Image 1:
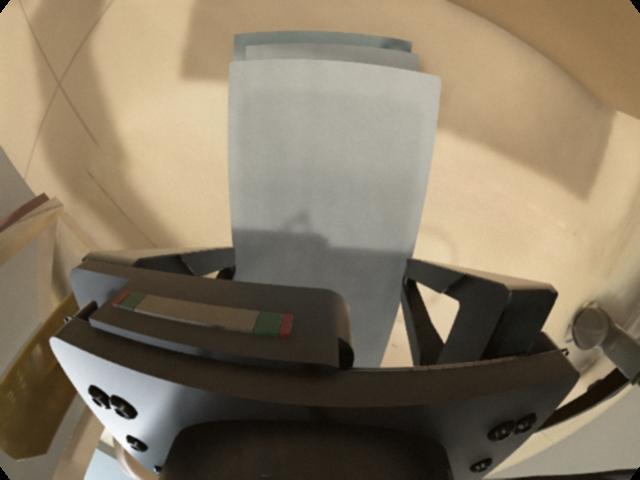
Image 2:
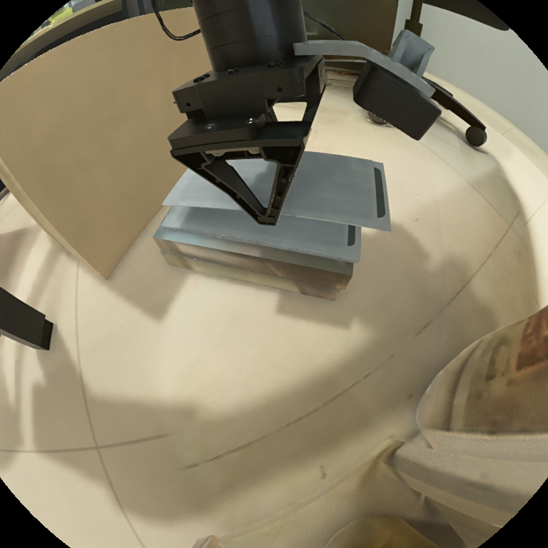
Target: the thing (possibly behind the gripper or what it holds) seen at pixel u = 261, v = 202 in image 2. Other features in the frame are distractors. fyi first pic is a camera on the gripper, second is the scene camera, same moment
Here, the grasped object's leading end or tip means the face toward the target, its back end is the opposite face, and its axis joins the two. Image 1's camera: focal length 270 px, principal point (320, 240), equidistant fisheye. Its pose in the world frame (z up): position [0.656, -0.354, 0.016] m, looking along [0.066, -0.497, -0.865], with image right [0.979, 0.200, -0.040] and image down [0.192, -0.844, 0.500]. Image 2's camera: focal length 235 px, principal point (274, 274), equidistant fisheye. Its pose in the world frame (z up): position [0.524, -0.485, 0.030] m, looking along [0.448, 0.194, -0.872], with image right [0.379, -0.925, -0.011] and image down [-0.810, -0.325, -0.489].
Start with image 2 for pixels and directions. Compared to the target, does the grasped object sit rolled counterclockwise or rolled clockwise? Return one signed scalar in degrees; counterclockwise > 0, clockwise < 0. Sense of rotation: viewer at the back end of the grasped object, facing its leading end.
-1

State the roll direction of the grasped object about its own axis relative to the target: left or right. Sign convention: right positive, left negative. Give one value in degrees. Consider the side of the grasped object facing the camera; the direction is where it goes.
-1

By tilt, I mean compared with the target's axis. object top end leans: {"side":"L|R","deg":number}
{"side":"L","deg":5}

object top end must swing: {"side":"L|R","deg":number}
{"side":"R","deg":5}

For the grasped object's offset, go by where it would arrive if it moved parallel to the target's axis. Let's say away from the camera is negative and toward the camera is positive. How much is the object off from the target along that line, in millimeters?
+4.1 mm

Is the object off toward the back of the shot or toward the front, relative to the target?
Toward the front

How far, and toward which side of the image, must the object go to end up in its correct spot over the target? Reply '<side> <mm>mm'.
left 13.6mm

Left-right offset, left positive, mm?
-13.6 mm
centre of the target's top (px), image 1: (324, 209)
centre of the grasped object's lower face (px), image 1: (320, 265)
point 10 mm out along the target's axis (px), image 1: (324, 216)
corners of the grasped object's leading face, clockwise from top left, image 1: (231, 62), (439, 76), (374, 380), (251, 370)
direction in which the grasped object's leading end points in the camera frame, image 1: [0.05, -0.43, 0.90]
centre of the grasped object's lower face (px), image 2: (276, 176)
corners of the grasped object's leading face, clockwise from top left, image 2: (203, 150), (383, 163), (391, 232), (161, 205)
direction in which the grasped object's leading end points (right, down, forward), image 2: [0.09, 0.49, 0.87]
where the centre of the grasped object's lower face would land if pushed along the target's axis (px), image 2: (276, 205)
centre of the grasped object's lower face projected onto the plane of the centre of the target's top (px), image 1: (322, 232)
